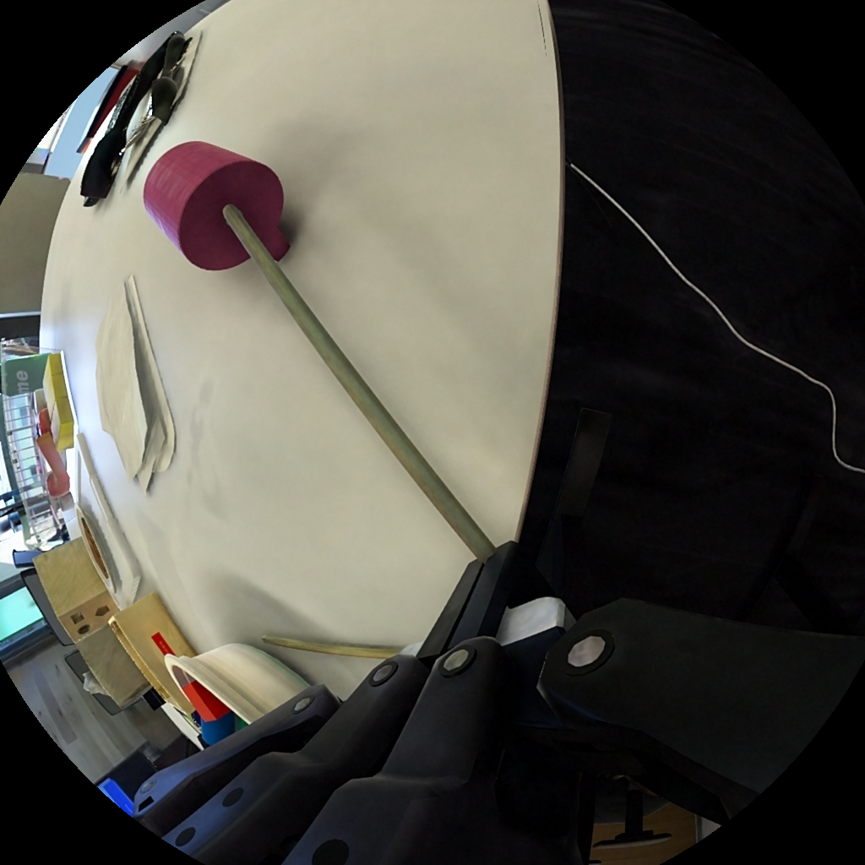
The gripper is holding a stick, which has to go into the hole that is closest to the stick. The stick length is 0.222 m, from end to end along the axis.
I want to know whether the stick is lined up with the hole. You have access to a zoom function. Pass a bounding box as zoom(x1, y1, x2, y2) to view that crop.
zoom(170, 160, 270, 260)
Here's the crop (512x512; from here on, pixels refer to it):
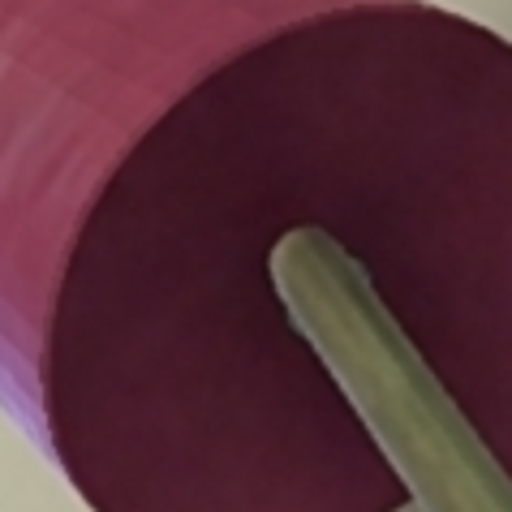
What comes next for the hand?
Swing the stick's rear end 11.9° up in the image and 5.9° toward the camera, pivoting on its leading end. Move the stick 1 mm down in the image and 6 mm away from the camera. Then slide it straight in.
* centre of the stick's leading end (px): (295, 247)
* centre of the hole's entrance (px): (328, 297)
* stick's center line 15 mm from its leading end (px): (379, 371)
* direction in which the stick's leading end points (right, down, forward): [-0.61, -0.79, -0.02]
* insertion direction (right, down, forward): [-0.75, -0.66, 0.11]
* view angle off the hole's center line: 34.2°
